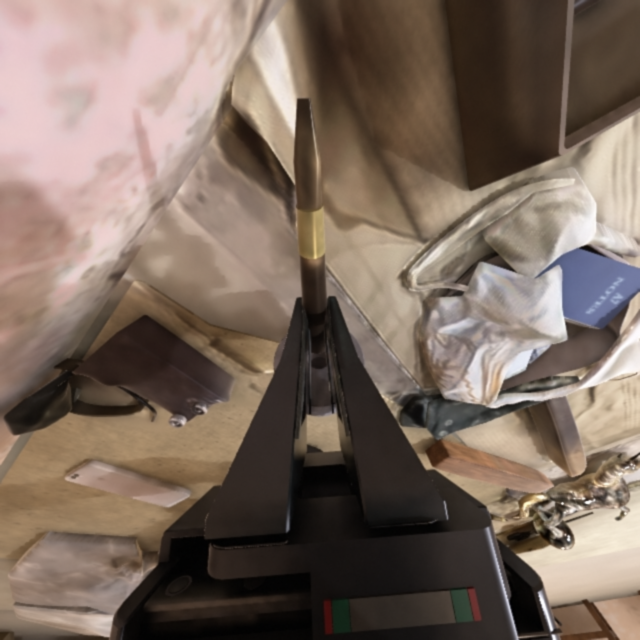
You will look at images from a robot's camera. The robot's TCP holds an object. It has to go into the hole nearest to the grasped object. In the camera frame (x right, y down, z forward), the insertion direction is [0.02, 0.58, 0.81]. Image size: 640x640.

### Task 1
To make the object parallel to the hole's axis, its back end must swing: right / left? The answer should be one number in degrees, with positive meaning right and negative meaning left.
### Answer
0
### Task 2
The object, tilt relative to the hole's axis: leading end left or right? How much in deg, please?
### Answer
0 deg
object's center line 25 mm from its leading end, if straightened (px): [315, 322]
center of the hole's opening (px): [318, 358]
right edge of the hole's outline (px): [330, 357]
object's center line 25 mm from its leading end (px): [315, 323]
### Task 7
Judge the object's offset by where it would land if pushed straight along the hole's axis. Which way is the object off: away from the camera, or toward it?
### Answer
away
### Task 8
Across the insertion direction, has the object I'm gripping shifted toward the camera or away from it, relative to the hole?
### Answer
It has shifted away from the camera.
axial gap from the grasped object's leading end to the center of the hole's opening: 8.5 mm
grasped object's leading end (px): [317, 344]
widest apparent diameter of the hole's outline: 23 px
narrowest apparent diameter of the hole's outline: 21 px
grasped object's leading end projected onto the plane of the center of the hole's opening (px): [317, 351]
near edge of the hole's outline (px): [319, 369]
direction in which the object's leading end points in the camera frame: [0.02, 0.58, 0.82]
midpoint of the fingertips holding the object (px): [314, 304]
